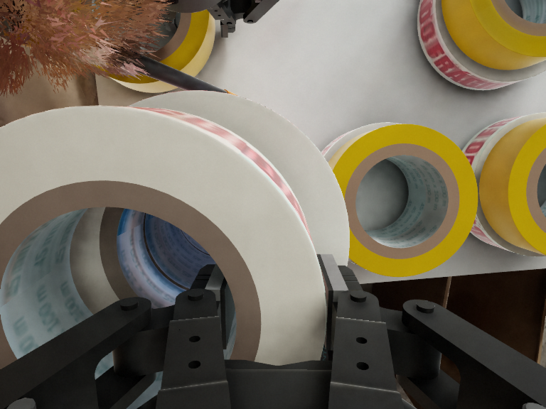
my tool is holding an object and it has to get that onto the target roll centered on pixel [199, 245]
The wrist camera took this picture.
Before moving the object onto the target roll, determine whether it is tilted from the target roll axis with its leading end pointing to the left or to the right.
Right
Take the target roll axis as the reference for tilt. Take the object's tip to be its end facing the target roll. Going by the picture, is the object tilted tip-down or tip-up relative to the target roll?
tip-up
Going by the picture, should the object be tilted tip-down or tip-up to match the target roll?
tip-down
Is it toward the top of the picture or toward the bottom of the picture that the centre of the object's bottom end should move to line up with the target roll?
Up
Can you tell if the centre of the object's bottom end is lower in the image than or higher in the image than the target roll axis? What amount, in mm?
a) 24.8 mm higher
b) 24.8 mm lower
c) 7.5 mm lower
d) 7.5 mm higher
c
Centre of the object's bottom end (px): (158, 268)
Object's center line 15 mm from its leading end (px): (146, 283)
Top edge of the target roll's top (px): (196, 88)
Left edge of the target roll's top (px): (44, 246)
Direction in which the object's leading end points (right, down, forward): [0.00, -0.24, 0.97]
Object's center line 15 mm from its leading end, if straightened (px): (147, 278)
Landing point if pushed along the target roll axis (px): (166, 260)
